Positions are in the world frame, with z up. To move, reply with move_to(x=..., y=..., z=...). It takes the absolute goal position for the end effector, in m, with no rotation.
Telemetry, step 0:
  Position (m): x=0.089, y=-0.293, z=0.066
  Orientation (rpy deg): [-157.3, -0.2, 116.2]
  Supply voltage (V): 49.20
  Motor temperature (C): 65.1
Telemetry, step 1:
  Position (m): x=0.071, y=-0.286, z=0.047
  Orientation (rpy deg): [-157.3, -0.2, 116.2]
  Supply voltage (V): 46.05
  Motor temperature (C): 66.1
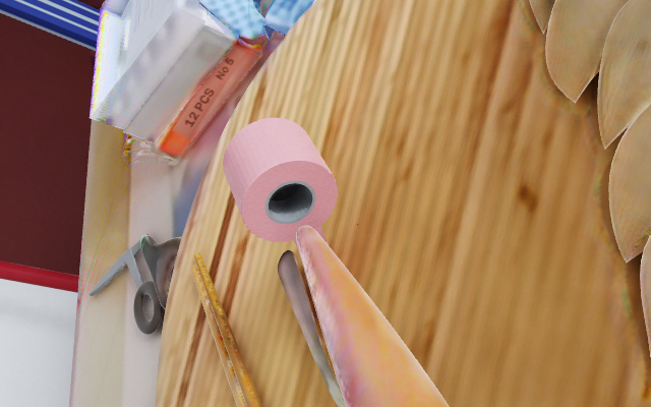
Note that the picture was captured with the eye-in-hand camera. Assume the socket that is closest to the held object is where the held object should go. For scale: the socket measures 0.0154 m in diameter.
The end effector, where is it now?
x=0.071, y=-0.286, z=0.047
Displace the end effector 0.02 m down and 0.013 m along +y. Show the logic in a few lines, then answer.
Now at x=0.071, y=-0.286, z=0.047
Move by x=0.000, y=0.013, z=-0.020
x: 0.071 + 0.000 = 0.071
y: -0.286 + 0.013 = -0.273
z: 0.047 - 0.020 = 0.027
Answer: move_to(x=0.071, y=-0.273, z=0.027)
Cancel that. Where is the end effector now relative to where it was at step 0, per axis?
x=-0.018, y=0.007, z=-0.019
